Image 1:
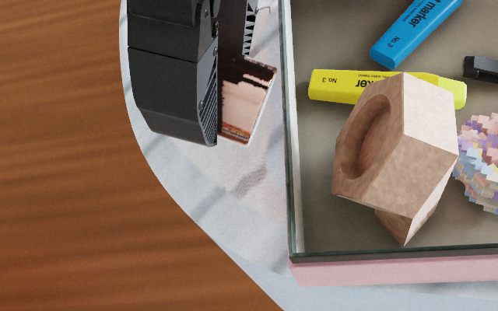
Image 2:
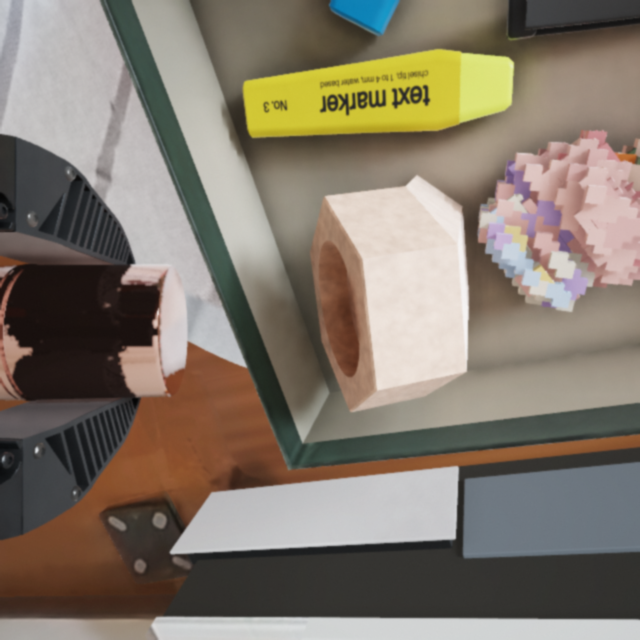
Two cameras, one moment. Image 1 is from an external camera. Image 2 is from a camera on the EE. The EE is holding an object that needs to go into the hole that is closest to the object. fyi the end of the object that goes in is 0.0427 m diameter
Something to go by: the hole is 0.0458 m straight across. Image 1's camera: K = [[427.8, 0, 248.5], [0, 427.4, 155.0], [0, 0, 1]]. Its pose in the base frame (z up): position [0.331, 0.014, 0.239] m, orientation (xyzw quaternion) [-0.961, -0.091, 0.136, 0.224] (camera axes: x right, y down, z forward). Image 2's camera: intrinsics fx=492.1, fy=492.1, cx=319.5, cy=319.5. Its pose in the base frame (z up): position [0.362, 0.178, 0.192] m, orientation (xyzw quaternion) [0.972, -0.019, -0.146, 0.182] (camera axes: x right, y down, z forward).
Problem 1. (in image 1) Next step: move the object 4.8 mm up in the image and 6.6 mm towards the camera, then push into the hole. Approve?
No. Swing the object's back end 12° towards the camera, pivoting on its leading end. Then make that move, and slide it straight in.
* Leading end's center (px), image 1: (262, 108)
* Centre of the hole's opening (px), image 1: (363, 136)
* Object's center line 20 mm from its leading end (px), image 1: (225, 94)
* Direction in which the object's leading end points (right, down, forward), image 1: [0.93, 0.36, -0.03]
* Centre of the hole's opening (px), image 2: (336, 309)
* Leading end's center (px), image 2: (175, 330)
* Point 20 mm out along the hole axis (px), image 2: (277, 319)
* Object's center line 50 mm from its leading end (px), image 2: (16, 332)
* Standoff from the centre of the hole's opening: 52.7 mm
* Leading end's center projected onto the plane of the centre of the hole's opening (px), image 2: (330, 304)
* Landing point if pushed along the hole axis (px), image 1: (355, 143)
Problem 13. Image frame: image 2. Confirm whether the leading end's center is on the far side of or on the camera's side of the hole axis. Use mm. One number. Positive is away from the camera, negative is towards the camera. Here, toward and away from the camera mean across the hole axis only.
+7.9
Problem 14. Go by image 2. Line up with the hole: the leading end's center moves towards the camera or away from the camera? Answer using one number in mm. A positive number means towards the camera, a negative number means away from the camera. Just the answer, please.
+7.9
